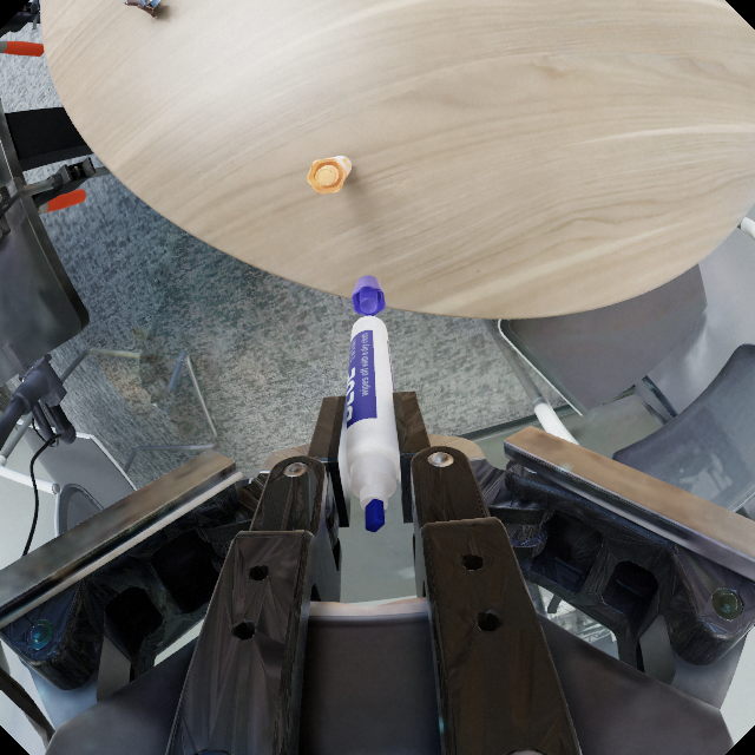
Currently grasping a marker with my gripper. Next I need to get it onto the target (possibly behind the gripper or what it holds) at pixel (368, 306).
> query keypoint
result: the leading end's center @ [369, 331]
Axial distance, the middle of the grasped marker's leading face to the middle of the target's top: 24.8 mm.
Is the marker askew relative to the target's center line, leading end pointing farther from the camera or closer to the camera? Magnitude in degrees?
Farther, 5 degrees
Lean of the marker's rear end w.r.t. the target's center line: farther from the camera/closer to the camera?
Closer
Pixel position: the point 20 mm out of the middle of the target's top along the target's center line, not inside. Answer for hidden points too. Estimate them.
[369, 323]
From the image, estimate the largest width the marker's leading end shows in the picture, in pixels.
35 px
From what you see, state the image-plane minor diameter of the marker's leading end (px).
31 px
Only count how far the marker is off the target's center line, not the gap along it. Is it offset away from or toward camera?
Away
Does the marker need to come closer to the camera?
Yes.
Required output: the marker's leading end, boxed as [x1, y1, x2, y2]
[352, 315, 386, 347]
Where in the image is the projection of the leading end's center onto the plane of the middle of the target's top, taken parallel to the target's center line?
[368, 309]
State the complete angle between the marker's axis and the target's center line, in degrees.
5 degrees
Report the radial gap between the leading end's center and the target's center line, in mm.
2.3 mm
